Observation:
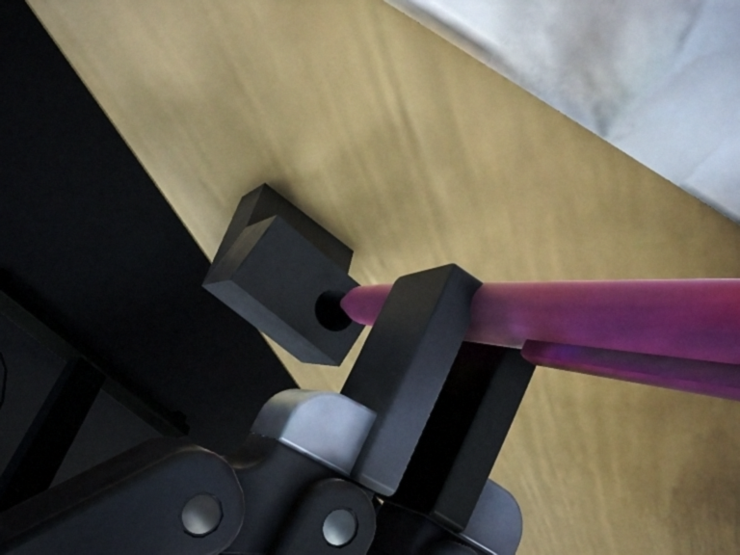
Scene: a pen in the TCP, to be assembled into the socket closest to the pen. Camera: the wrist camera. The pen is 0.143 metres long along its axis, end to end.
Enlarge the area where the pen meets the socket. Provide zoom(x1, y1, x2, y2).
zoom(290, 240, 450, 400)
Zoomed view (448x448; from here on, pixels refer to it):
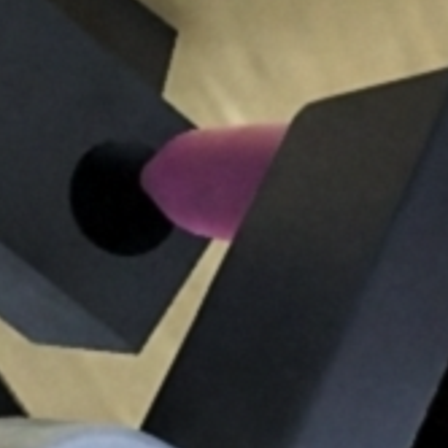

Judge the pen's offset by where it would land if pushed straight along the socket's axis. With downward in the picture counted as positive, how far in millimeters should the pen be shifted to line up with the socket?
+2 mm

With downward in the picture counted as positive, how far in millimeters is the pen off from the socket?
-2 mm

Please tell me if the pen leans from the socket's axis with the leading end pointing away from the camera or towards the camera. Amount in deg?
7 degrees away

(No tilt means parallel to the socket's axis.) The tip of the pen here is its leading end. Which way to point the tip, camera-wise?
Toward the camera.

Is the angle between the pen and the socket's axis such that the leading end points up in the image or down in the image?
Up

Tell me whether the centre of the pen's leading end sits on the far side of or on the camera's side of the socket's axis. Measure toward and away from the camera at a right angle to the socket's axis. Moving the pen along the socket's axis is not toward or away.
Camera's side

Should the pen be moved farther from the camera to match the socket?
Yes
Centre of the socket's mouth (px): [125, 197]
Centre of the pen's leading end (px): [154, 178]
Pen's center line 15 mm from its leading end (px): [212, 182]
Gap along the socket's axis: 10 mm
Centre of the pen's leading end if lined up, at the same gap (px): [171, 194]
